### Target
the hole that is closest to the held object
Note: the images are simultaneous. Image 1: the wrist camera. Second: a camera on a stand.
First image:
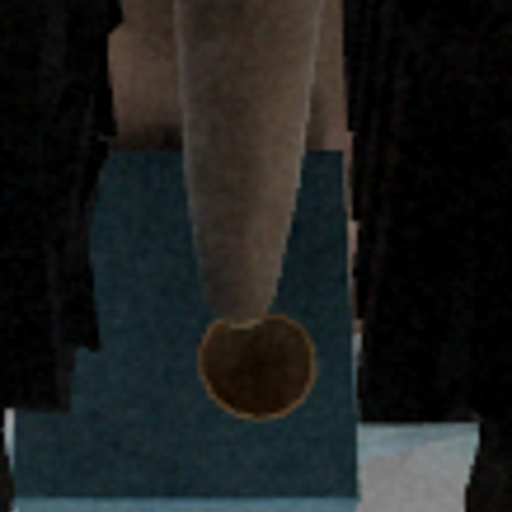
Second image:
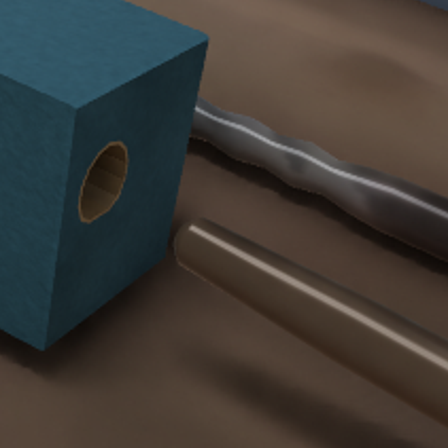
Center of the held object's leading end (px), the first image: (238, 294)
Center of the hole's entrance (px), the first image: (256, 363)
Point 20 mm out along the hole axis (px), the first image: (264, 289)
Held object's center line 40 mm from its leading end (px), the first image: (246, 24)
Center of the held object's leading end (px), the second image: (180, 234)
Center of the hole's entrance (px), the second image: (104, 182)
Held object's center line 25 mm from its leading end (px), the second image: (381, 347)
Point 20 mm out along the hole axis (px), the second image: (264, 257)
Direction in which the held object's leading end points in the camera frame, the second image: [-0.83, -0.50, 0.26]
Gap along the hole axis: 9.4 mm
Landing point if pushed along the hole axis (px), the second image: (108, 200)
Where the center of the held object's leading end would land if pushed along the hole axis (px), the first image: (235, 328)
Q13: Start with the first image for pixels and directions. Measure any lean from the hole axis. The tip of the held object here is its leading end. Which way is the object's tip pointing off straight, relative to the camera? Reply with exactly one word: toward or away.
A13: toward
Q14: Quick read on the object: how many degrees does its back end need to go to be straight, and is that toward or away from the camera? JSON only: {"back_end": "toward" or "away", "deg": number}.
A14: {"back_end": "toward", "deg": 5}
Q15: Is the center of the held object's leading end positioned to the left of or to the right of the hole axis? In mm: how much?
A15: Left, 1.9 mm
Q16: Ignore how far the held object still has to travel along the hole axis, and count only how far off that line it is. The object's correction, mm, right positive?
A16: 1.9 mm
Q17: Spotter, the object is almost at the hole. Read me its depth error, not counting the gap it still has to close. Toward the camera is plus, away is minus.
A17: -2.9 mm
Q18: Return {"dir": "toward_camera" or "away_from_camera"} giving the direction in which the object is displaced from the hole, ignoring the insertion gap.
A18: {"dir": "away_from_camera"}
